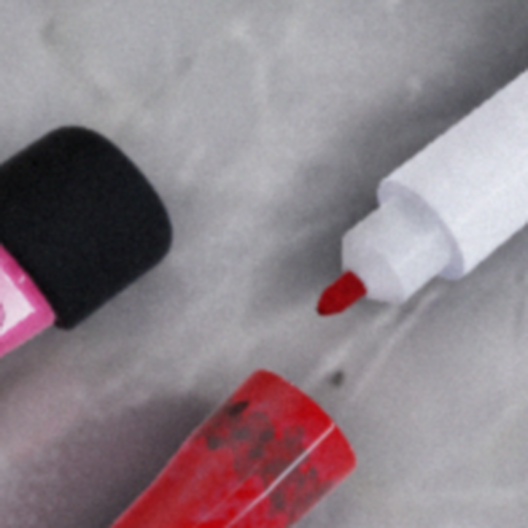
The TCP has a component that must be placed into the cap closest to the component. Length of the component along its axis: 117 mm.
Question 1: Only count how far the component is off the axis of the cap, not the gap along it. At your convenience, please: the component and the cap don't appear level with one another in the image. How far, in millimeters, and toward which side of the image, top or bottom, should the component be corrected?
Toward the bottom, 7.0 mm
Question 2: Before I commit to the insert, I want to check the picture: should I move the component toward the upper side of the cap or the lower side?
Move it toward the lower side in the picture.
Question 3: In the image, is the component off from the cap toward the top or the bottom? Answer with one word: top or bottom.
top
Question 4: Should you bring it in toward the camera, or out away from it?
In toward the camera
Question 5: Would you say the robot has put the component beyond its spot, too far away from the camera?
Yes
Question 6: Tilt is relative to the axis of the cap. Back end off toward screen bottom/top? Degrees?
Toward screen bottom, 4°
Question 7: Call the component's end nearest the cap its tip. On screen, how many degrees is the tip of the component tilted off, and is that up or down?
4°, up
